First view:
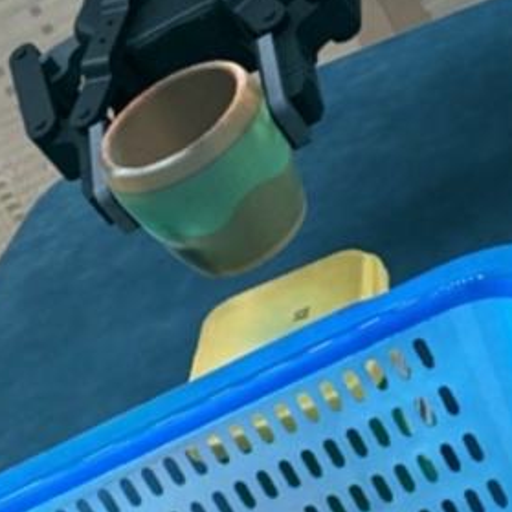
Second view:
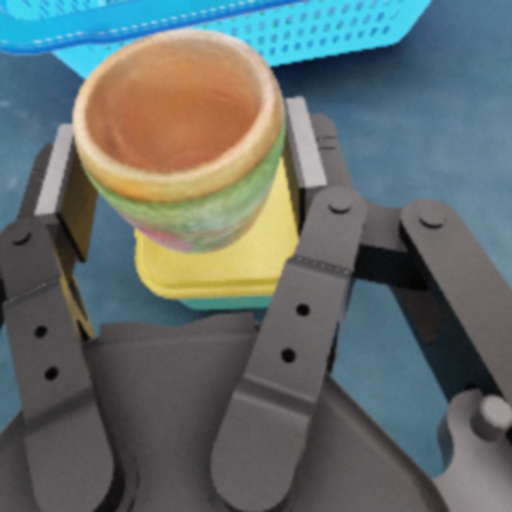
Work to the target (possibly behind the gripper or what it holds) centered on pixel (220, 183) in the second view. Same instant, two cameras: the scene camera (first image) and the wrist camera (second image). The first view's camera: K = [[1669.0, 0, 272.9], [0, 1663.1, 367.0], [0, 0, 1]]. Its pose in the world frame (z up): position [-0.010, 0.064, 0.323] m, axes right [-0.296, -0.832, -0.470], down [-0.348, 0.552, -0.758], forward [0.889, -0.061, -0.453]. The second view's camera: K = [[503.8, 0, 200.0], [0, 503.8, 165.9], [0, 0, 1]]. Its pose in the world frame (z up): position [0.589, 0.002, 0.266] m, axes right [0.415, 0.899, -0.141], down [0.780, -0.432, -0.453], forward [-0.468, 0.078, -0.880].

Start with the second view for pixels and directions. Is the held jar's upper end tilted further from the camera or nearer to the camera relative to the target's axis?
further

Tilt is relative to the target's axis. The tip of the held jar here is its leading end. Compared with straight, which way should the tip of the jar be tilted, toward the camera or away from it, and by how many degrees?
Away from the camera, 8°

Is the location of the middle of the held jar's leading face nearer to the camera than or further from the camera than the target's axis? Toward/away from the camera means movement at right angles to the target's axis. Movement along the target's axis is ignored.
nearer

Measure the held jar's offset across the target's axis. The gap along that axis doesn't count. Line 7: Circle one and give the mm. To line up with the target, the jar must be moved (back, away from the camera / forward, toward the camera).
Back, away from the camera, 18.0 mm

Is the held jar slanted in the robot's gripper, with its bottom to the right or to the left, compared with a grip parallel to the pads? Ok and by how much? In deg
1° right

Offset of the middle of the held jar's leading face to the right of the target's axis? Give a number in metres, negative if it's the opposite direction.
-0.0091
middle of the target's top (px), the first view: (275, 334)
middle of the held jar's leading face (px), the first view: (249, 232)
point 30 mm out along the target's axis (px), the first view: (233, 265)
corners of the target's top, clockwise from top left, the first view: (204, 307), (366, 238), (359, 366), (176, 439)
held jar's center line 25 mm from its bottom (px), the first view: (213, 179)
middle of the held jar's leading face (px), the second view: (200, 198)
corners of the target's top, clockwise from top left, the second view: (147, 107), (290, 94), (310, 277), (138, 285)
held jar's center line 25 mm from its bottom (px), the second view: (188, 156)
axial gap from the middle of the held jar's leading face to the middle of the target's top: 0.0298 m
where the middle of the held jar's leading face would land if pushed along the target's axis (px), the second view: (210, 227)
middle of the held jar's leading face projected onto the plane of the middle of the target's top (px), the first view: (290, 300)

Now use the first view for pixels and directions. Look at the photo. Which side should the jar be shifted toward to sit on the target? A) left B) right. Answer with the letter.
A
